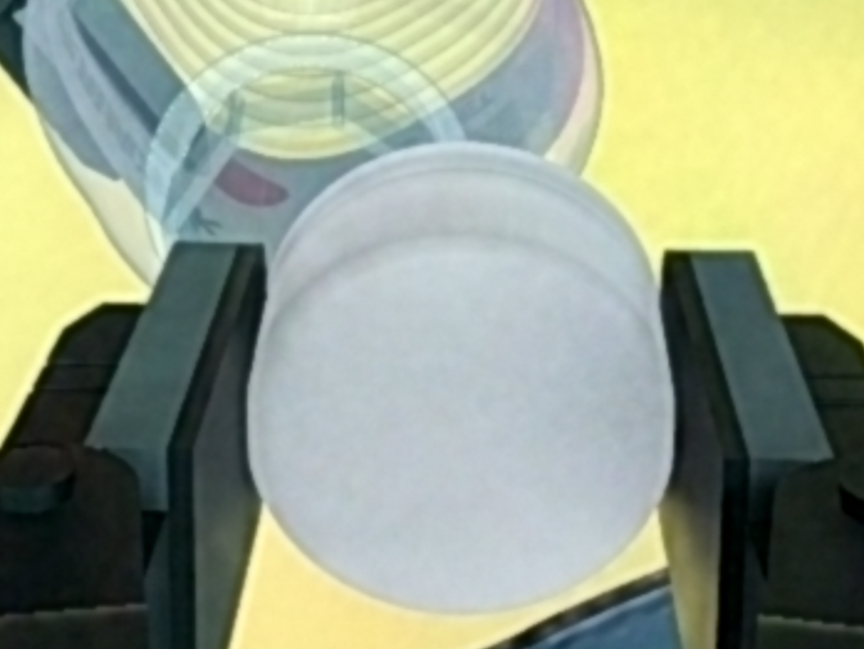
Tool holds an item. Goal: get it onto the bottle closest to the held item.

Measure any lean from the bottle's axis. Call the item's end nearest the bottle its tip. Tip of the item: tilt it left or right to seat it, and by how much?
Left by 4°
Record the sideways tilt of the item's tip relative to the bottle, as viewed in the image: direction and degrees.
Right, 4°
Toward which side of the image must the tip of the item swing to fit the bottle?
Left
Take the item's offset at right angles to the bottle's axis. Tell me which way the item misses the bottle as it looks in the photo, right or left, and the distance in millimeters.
Right, 12.6 millimeters
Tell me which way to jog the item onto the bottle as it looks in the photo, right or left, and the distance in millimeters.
Left, 12.6 millimeters
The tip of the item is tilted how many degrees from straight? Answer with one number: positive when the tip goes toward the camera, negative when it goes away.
+6°
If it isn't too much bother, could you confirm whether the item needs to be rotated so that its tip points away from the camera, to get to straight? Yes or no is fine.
Yes
